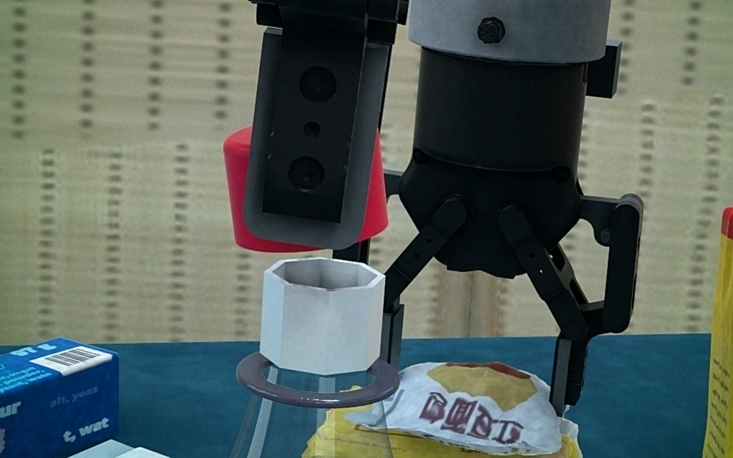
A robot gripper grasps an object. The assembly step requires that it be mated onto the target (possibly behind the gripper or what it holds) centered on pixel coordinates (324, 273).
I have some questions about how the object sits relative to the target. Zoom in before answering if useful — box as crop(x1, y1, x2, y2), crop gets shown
crop(150, 160, 440, 450)
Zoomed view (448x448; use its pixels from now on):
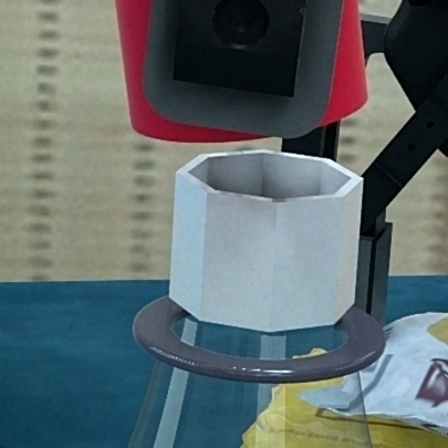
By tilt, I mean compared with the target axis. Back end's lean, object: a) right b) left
b
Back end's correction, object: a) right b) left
a
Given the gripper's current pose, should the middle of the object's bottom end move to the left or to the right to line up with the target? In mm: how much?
3.1 mm right
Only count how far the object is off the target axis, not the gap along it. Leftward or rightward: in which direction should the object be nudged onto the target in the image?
Rightward
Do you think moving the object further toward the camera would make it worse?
Yes
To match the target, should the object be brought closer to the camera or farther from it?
Farther
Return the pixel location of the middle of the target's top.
(269, 175)
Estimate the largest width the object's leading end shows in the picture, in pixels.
239
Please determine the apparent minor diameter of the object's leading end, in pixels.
60
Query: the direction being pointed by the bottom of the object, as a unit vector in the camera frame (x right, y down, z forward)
[0.11, 0.96, 0.25]
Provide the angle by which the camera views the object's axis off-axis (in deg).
75
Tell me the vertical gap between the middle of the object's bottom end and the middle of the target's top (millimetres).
12.5
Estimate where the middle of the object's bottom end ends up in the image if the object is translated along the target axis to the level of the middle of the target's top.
(243, 203)
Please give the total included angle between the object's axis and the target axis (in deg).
10
